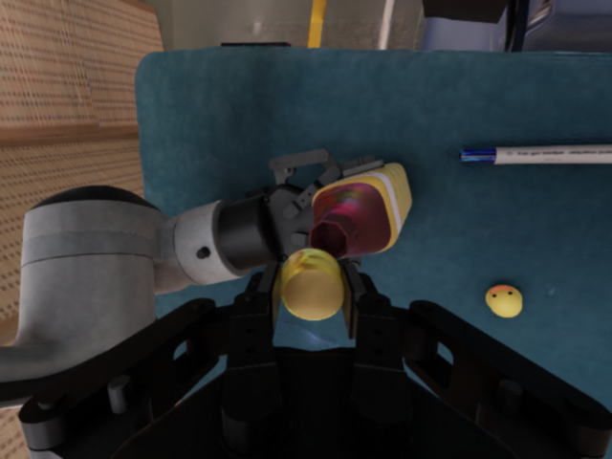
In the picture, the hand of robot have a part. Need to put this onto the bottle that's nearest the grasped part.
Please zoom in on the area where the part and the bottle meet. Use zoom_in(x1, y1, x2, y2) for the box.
zoom_in(250, 170, 390, 310)
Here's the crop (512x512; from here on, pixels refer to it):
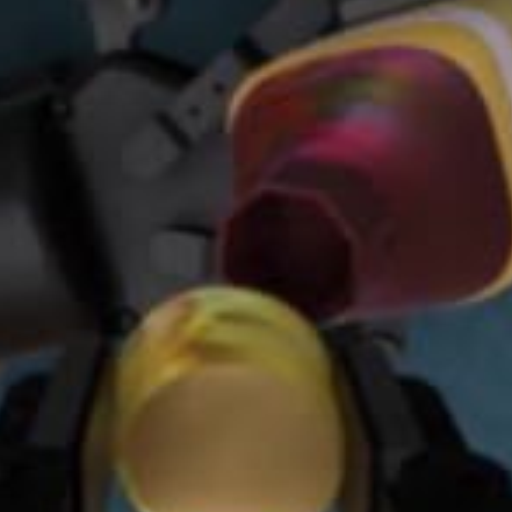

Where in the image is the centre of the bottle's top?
(285, 258)

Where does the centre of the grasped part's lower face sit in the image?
(224, 385)

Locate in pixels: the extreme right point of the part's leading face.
(331, 385)

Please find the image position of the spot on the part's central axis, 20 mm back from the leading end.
(226, 448)

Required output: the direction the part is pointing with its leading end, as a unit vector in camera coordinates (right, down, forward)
[0.00, -0.28, 0.96]

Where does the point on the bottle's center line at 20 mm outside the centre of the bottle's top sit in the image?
(242, 298)

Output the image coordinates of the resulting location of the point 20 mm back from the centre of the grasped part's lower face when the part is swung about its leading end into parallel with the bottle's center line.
(169, 443)

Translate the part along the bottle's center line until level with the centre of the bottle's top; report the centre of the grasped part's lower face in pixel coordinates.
(278, 328)

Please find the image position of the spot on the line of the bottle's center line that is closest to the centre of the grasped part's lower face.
(231, 308)

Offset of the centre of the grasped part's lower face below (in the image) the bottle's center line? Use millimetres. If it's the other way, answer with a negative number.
13

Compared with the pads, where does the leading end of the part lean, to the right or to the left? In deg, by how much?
0°

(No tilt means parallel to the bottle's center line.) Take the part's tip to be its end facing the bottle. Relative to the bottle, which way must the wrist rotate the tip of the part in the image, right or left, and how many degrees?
Right, 23 degrees

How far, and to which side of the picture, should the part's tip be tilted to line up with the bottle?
23° to the right

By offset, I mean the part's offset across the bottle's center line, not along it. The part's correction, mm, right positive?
1 mm
